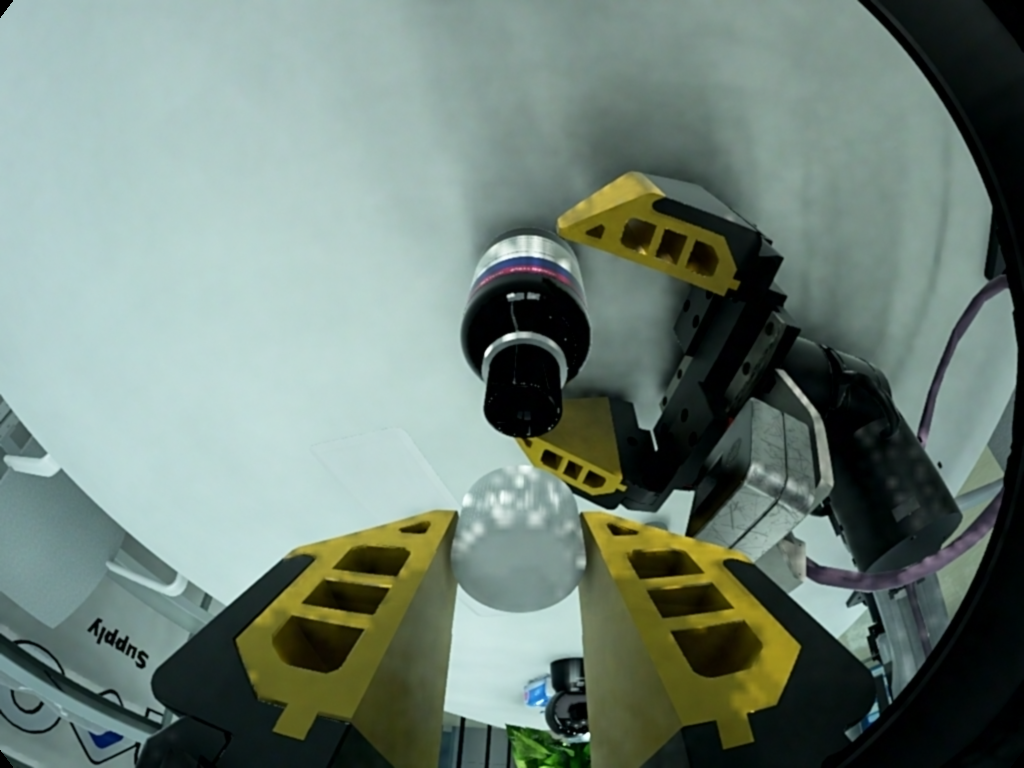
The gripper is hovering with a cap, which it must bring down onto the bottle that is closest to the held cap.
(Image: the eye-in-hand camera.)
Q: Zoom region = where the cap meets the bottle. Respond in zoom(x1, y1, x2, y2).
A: zoom(300, 220, 680, 600)
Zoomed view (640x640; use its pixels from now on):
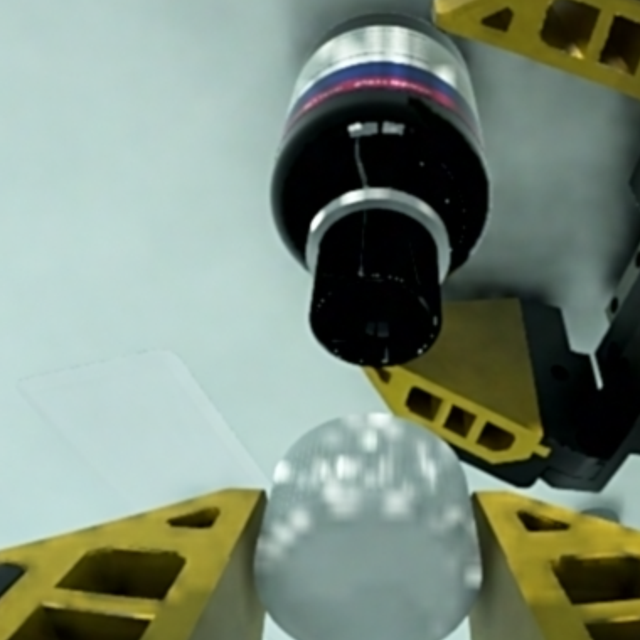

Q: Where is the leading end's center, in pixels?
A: x=370, y=499

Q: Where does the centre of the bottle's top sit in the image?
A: x=375, y=322

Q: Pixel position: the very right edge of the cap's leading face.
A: x=468, y=502

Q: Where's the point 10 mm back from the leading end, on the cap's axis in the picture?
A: x=368, y=541

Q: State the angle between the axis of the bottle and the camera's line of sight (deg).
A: 43

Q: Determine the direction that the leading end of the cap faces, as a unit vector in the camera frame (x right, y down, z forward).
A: [0.04, -0.26, 0.96]

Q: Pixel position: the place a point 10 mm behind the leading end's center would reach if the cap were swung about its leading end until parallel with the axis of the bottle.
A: x=367, y=562

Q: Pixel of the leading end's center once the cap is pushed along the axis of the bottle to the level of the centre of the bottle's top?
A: x=377, y=322

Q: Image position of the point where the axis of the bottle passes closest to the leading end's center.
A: x=367, y=499

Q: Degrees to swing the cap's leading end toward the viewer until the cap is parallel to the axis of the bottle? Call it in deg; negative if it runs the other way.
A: +24

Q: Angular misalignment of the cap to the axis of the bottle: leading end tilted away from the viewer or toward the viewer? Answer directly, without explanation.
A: Away

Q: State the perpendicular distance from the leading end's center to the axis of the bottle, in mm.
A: 0.4
